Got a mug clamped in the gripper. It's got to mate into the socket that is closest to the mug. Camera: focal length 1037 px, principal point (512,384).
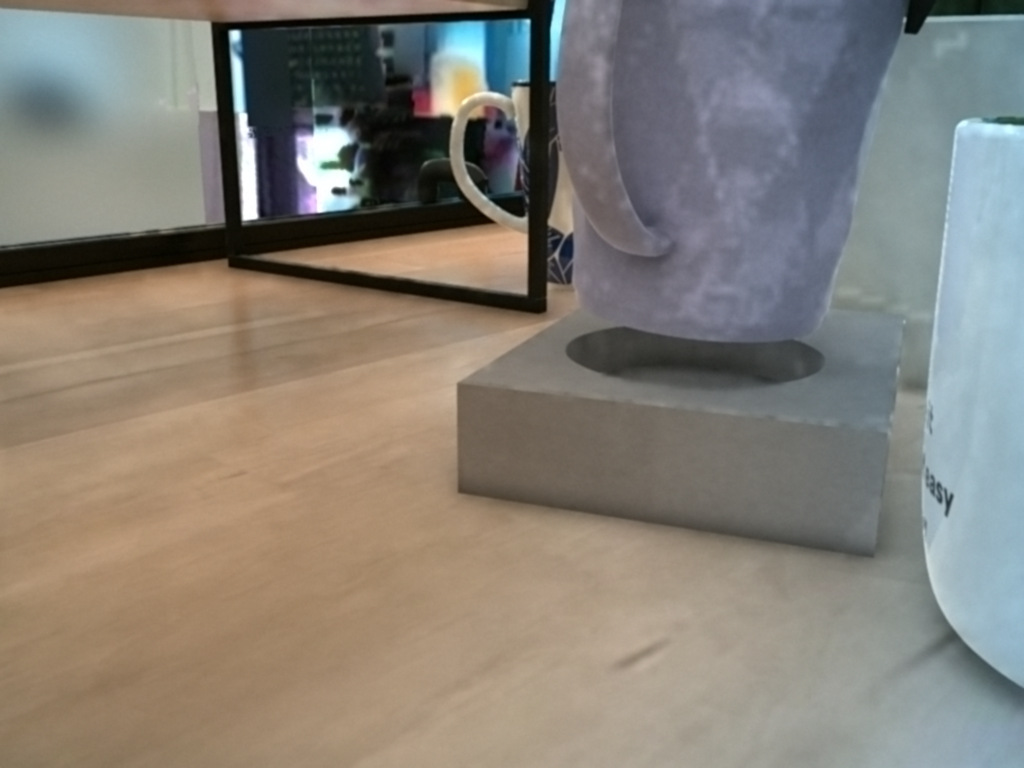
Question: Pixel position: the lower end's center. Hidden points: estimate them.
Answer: (696,307)

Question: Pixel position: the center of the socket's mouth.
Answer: (692,351)

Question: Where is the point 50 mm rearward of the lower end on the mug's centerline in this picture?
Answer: (719,124)

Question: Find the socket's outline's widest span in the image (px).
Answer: 261 px

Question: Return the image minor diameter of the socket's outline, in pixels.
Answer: 63 px

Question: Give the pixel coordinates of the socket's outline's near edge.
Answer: (690,387)

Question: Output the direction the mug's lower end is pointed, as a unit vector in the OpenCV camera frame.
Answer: [-0.07, 0.94, 0.32]

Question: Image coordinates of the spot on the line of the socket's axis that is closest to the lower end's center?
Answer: (695,307)

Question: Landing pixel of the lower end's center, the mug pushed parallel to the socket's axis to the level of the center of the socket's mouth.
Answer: (694,351)

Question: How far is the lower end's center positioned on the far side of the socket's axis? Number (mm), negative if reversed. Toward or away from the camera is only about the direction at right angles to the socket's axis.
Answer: 1

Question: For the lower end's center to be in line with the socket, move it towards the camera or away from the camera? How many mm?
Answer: Towards, 1 mm

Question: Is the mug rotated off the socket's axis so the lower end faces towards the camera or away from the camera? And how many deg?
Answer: Away, 2°

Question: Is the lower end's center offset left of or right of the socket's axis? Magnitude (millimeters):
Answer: 0 mm

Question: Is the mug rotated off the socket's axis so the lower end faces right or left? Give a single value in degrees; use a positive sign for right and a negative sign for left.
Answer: -4

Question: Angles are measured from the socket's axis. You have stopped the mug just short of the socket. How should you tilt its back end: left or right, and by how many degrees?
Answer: Left, 4°
